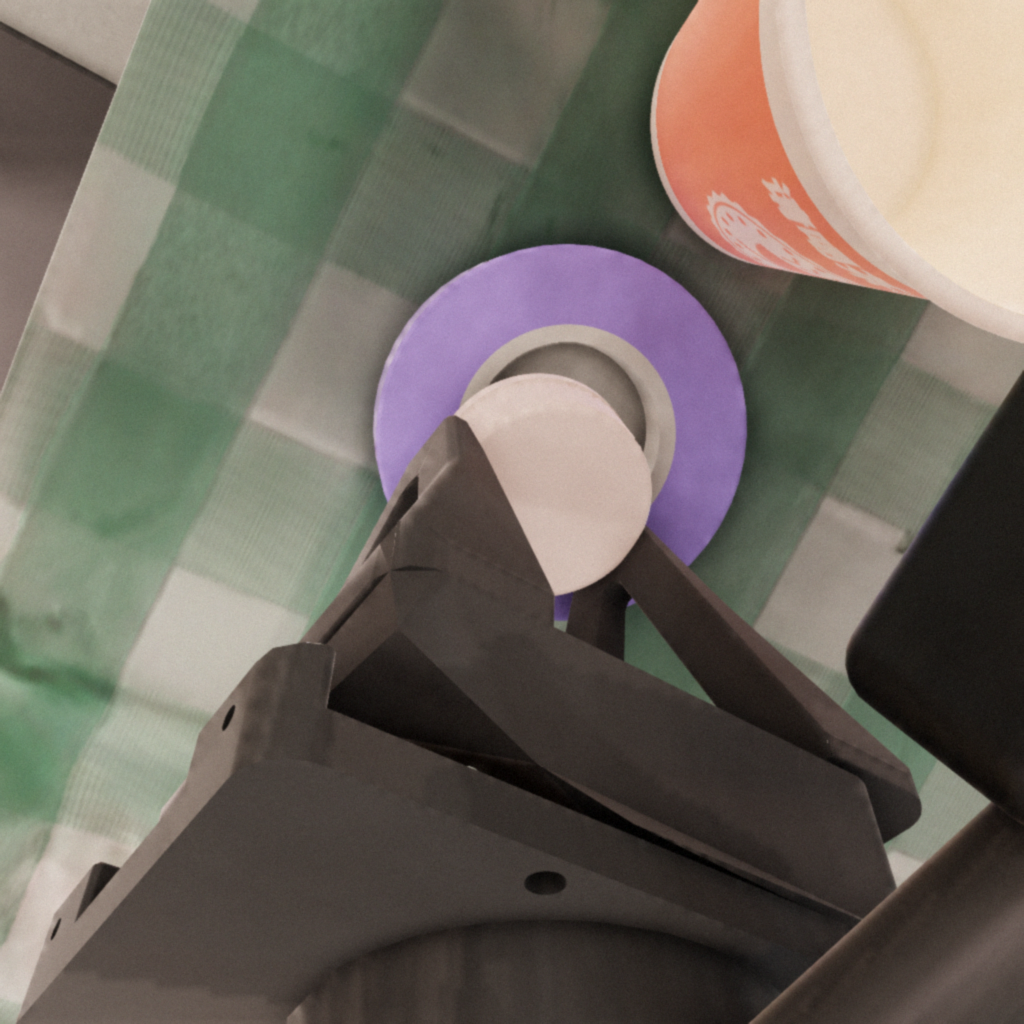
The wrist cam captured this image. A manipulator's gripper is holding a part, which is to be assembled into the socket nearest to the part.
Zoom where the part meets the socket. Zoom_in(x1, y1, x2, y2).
zoom_in(270, 140, 810, 680)
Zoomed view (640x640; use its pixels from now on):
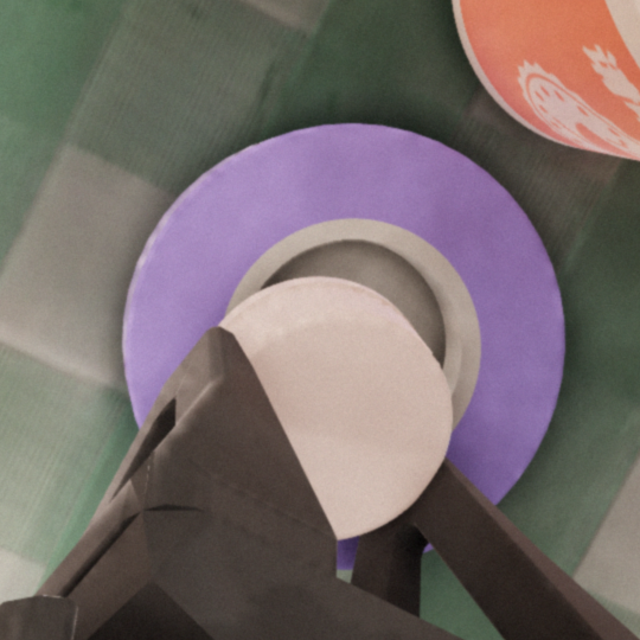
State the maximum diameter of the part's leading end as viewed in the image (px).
240 px
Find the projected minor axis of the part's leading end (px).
217 px
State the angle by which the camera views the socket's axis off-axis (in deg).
14 degrees
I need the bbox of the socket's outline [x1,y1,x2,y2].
[239, 239, 461, 465]
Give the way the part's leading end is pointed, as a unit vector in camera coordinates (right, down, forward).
[-0.20, -0.39, 0.90]
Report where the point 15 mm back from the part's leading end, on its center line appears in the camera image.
(332,429)
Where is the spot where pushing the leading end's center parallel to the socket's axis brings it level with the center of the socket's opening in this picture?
(295,379)
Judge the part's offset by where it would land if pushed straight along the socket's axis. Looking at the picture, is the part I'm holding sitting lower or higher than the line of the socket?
lower
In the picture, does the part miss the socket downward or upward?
It misses downward in the picture.
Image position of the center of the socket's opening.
(351,354)
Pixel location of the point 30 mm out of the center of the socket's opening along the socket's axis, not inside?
(393,378)
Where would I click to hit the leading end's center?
(310,392)
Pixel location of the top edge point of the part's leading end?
(317,276)
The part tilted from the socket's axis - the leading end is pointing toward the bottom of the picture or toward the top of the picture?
Up
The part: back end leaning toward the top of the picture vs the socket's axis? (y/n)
No
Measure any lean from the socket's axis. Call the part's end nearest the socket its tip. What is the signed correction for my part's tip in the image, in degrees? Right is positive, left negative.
3°
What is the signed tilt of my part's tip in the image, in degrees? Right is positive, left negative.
-3°
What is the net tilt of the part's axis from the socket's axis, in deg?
13 degrees
